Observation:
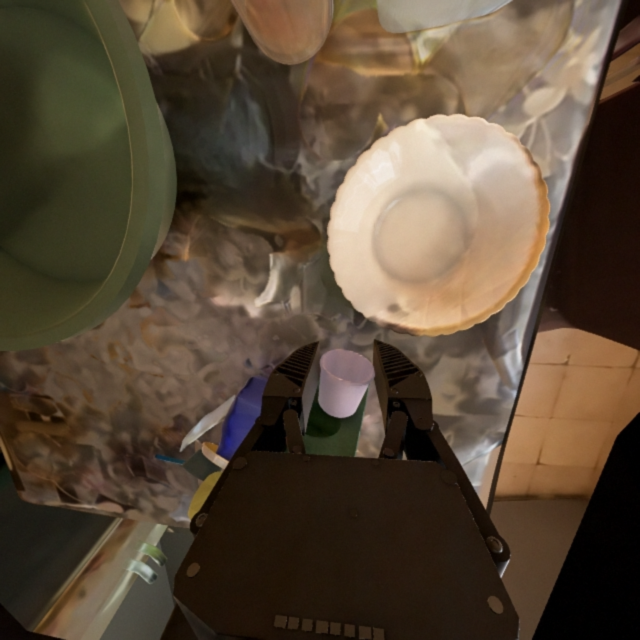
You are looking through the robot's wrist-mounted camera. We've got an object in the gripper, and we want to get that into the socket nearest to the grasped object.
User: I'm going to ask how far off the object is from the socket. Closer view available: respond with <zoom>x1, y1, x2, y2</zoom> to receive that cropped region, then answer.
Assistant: <zoom>280, 350, 420, 490</zoom>
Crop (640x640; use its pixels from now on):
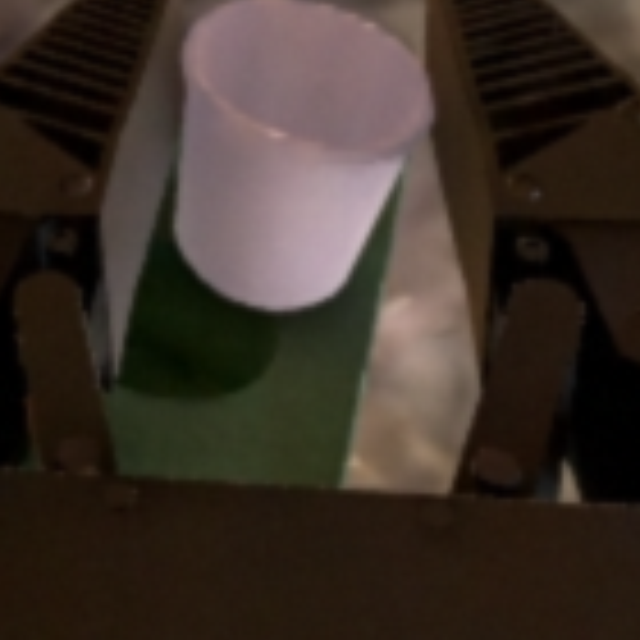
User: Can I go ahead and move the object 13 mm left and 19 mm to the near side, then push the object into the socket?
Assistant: No. Tilt the object's rear end 8 degrees to the far side, pivoting on its leading end. Then make that move, and slide it straight in.
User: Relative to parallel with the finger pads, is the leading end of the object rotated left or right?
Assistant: Left
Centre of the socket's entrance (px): (162, 312)
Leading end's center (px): (261, 246)
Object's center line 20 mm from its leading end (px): (286, 155)
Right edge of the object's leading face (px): (346, 271)
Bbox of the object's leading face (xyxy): [175, 186, 346, 314]
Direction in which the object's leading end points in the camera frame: [-0.18, 0.88, 0.44]
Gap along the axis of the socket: 4 mm
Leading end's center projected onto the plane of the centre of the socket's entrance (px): (255, 266)
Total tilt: 8 degrees
